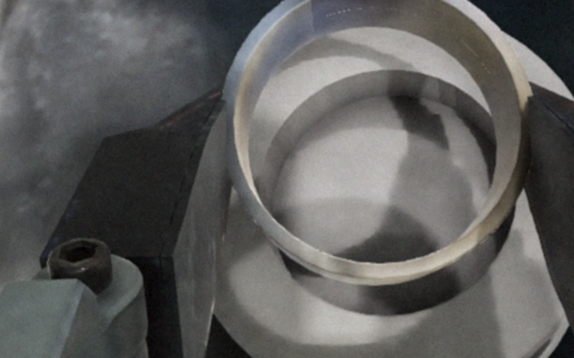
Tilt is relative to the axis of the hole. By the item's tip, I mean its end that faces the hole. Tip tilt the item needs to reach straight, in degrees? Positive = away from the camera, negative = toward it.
-13°
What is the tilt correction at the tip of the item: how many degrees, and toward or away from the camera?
13° toward the camera
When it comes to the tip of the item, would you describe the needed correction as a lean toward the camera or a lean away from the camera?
Toward
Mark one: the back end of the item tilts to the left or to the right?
right
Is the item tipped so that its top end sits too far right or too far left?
right
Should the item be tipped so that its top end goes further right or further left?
left
